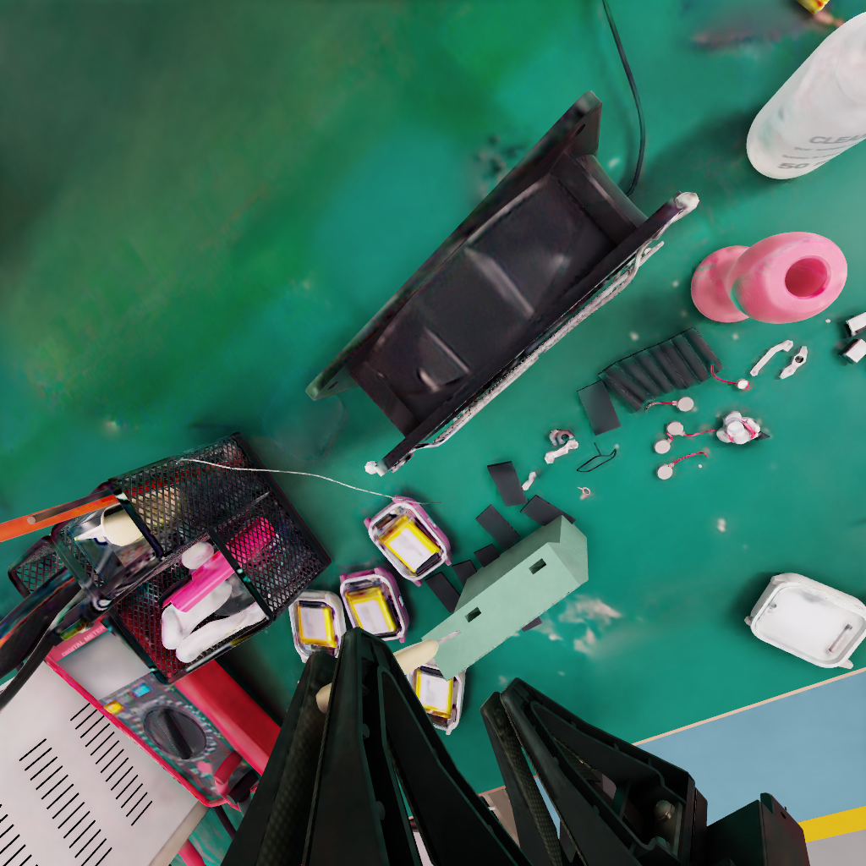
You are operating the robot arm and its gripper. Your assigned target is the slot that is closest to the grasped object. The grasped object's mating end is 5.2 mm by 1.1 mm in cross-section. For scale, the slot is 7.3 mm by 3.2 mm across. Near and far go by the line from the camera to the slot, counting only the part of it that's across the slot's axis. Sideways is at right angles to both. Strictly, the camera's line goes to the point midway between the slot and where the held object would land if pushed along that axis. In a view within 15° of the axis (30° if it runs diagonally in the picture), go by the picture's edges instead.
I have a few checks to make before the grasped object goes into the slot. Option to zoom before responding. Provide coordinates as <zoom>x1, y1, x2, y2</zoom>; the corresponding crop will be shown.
<zoom>410, 560, 510, 660</zoom>
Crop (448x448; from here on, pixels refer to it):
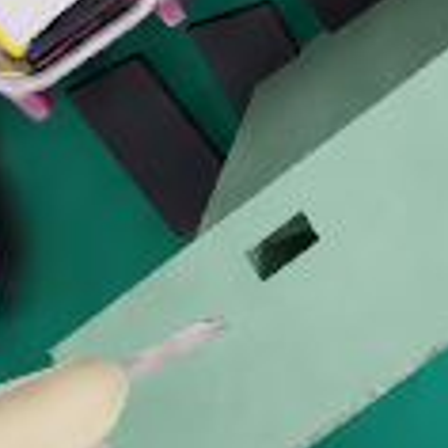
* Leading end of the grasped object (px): (216, 323)
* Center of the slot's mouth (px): (282, 246)
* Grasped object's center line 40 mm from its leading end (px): (50, 412)
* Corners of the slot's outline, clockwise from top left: (243, 253), (301, 210), (321, 239), (262, 283)
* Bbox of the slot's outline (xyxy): [243, 210, 321, 283]
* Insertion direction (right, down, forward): [0.38, 0.20, 0.90]
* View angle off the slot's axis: 19°
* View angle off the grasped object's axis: 20°
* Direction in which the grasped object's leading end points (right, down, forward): [0.35, 0.19, 0.91]
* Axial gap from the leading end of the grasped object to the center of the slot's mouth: 12.9 mm
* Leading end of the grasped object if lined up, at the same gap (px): (238, 264)
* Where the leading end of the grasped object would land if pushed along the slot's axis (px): (261, 303)
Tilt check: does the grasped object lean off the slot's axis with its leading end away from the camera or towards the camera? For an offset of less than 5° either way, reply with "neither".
neither
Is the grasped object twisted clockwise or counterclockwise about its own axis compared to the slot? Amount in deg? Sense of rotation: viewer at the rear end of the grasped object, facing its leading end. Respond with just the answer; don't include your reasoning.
Clockwise, 16°
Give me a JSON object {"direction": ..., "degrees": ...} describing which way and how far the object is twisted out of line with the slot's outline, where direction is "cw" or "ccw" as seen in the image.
{"direction": "cw", "degrees": 16}
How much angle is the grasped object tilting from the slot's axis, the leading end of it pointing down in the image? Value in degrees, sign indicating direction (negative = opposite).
-1
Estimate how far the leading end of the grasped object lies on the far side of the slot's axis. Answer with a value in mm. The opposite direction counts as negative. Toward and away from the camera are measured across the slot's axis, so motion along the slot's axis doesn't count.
4.1
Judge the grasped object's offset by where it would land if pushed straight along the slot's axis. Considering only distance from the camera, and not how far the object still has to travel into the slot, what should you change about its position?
Move it closer to the camera
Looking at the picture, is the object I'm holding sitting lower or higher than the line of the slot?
lower
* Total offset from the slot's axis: 5.7 mm
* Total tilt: 2°
